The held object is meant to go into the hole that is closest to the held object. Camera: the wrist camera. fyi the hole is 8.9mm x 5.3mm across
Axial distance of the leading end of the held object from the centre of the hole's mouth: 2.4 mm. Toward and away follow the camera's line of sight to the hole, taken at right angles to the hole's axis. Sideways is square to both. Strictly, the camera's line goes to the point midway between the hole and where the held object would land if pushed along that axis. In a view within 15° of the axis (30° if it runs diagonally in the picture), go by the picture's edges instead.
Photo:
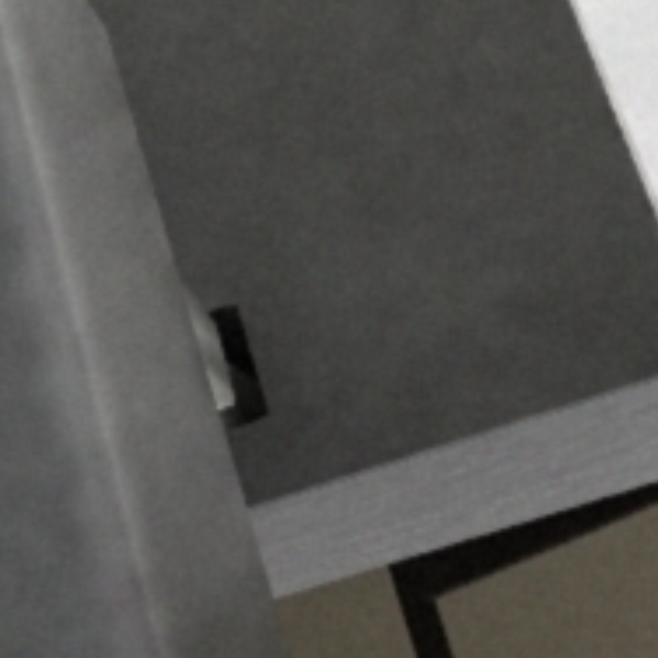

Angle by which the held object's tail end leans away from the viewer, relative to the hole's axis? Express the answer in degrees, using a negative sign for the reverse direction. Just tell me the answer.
+3

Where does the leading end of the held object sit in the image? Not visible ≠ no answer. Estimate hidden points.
(209, 369)

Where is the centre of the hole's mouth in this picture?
(219, 369)

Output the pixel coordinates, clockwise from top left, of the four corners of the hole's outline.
(171, 324), (236, 301), (269, 416), (202, 438)

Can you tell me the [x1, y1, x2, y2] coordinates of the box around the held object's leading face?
[182, 321, 237, 419]

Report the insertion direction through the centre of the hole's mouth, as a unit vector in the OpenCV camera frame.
[0.40, 0.35, 0.85]

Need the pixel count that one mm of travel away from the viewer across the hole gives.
13.0

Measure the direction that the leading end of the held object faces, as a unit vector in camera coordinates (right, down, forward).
[0.41, 0.42, 0.81]

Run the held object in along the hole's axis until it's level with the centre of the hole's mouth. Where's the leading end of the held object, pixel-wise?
(219, 375)
